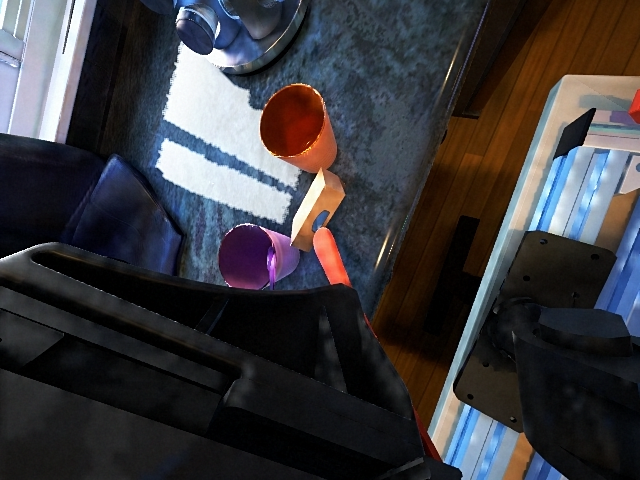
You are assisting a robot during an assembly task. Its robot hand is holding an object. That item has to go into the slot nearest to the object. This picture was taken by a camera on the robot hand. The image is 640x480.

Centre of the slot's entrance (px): (319, 221)
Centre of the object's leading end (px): (318, 233)
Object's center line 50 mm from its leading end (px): (335, 270)
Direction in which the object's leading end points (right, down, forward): [-0.24, -0.56, 0.79]
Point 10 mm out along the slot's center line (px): (319, 226)
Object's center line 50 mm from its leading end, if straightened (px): (321, 270)
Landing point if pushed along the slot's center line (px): (317, 222)
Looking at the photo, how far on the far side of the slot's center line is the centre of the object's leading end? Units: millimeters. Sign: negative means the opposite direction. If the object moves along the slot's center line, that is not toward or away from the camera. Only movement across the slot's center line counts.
0.7
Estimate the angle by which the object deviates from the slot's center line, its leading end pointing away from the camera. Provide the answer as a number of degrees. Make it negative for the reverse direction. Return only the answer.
-2.4
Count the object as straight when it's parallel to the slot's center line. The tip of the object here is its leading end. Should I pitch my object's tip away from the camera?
Yes.
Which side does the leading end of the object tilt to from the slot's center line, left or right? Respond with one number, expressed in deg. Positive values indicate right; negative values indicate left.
-10.9
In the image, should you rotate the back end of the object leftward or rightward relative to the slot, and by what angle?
Leftward, 10.9°
